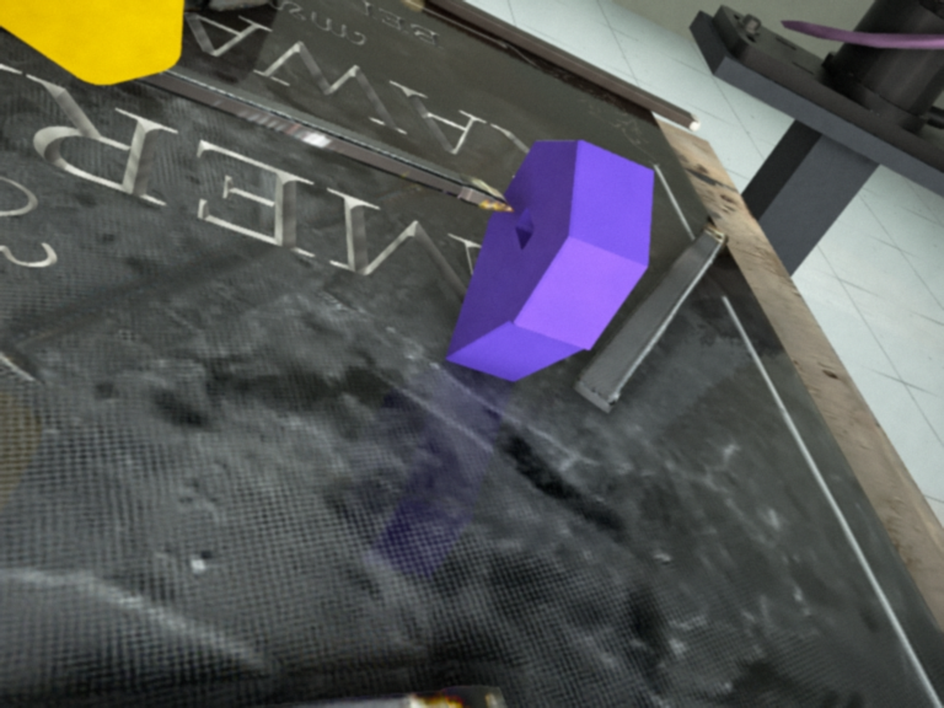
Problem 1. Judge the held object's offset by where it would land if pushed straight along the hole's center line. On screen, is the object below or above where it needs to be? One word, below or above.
above
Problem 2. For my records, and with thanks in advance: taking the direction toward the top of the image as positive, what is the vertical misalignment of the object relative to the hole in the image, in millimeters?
+3.1 mm
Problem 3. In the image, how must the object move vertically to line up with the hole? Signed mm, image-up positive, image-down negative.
-3.1 mm
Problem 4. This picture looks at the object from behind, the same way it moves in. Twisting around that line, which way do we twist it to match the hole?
Clockwise.
